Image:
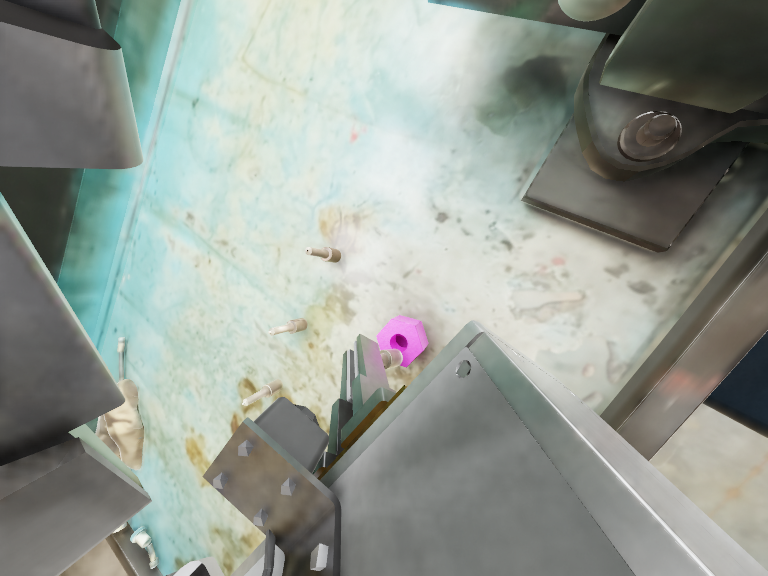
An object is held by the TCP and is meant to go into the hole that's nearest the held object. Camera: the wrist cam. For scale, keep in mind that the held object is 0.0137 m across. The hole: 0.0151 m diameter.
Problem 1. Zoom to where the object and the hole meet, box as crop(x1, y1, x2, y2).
crop(350, 310, 450, 410)
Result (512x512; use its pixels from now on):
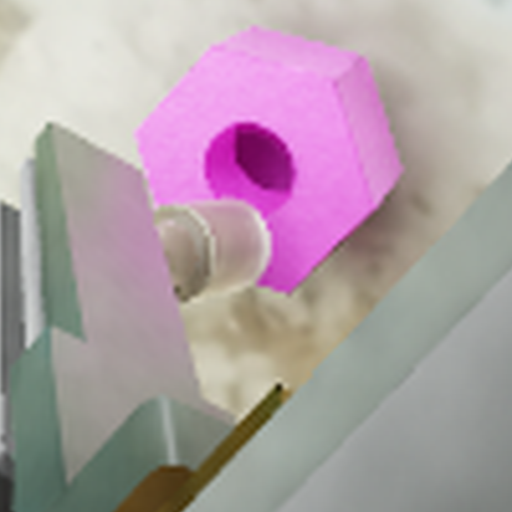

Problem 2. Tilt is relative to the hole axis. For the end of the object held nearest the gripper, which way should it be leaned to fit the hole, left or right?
right

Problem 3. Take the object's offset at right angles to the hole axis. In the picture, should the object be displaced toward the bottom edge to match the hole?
No

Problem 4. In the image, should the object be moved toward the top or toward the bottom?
Top

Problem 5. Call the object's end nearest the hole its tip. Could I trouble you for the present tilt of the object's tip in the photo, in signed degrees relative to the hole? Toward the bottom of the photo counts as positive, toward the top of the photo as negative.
+11°
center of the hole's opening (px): (249, 169)
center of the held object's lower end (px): (231, 243)
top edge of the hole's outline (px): (249, 122)
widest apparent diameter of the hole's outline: 98 px
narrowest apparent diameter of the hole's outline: 88 px
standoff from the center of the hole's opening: 5.7 mm
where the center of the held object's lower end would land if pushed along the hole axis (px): (242, 233)
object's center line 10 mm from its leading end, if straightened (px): (210, 263)
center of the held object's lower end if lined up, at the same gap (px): (238, 178)
